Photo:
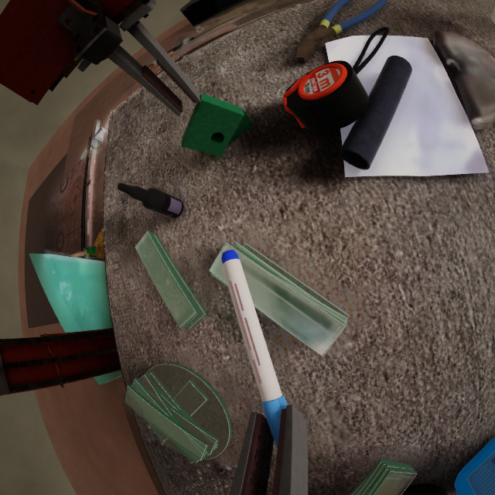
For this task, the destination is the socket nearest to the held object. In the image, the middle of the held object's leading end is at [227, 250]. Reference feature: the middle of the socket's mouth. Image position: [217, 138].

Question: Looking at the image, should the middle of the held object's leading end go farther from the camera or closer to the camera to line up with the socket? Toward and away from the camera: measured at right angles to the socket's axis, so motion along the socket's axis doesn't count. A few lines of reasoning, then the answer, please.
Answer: Leading end at [227, 250], socket at [217, 138]
Gap along the axis ≈ 141.9 mm
Pushed straight in, it lands at [214, 136]
Its miss has a component of 1.7 px closer to the camera
Scale that way ≈ 0.81 px/mm
Offset = 1.7 / 0.81 = 2.1 mm
Answer: farther
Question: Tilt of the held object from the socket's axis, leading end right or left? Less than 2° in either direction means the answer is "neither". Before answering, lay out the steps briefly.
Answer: Leading end at [227, 250]
50 mm back along its center line: [250, 327]
If it were straight, that would be at [238, 327]
The difference has a component of 12.2 px right
At about 1.81 px/mm, that's 12.2 / 1.81 = 6.7 mm
Its back end leans asin(6.7 / 50) = 8° that way, so its leading end points left
Answer: left
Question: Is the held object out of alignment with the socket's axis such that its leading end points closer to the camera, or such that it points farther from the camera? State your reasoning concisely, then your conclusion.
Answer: If it were straight, the held object would be seen about 56° from end-on
It's seen about 65° from end-on
Its back end leans 65 - 56 = 9° farther from the camera, so its leading end points closer to the camera
Answer: closer
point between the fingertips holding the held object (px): [278, 419]
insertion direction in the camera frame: [-0.15, -0.82, 0.56]
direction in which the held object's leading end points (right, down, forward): [-0.28, -0.86, 0.42]
